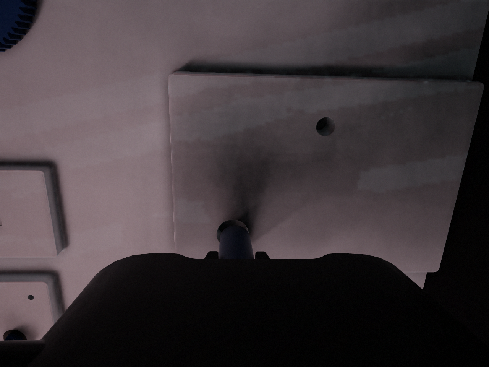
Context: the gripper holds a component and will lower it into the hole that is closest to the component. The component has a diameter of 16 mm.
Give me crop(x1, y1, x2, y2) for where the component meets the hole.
crop(180, 190, 280, 290)
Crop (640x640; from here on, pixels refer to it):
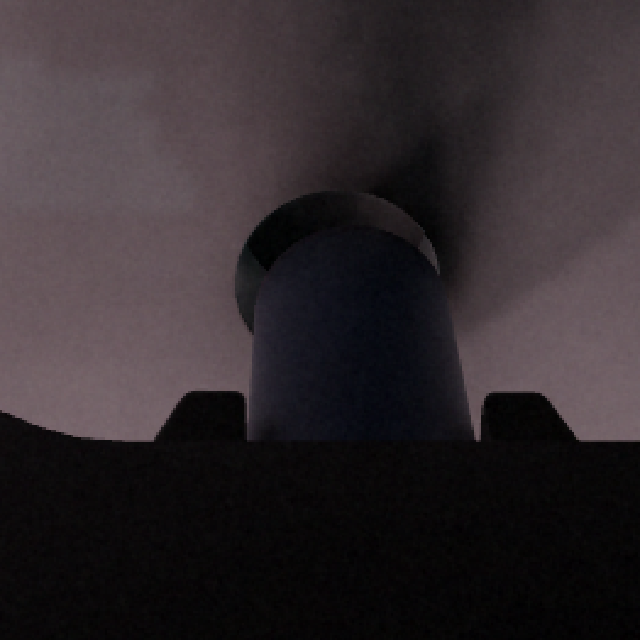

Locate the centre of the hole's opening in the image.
(337, 283)

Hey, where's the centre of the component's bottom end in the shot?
(352, 317)

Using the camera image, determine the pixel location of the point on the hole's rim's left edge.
(235, 289)

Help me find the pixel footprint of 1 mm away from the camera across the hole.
10.7

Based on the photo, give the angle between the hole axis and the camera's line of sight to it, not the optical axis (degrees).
28

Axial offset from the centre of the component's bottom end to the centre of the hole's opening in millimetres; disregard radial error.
3.0 mm

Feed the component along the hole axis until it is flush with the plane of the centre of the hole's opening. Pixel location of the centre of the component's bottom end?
(351, 300)

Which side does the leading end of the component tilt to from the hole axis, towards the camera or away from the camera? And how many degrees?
10° away

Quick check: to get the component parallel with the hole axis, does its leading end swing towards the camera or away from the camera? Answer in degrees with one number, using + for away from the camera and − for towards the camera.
-10

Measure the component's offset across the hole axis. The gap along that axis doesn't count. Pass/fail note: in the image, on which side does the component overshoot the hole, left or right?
Right

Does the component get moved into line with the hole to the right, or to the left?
left

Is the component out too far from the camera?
Yes

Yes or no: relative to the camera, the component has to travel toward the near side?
Yes
